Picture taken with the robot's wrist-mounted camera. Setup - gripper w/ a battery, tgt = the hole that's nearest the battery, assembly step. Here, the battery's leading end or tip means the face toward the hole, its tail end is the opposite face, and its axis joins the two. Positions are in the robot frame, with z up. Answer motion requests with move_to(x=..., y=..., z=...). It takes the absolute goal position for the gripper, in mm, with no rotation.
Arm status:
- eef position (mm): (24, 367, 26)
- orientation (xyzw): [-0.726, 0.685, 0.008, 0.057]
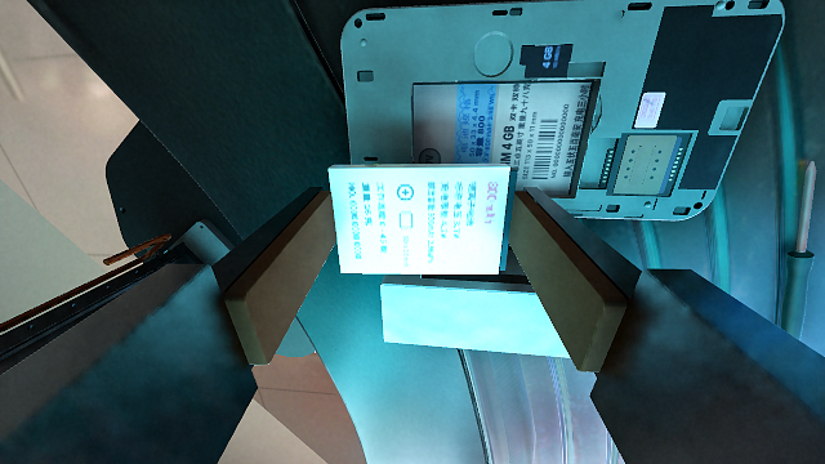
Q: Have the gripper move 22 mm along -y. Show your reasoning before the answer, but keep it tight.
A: Now at (24, 367, 26)
Move by (0, -22, 0)
x: 24 + 0 = 24
y: 367 - 22 = 345
z: 26 + 0 = 26
Answer: move_to(x=24, y=345, z=26)
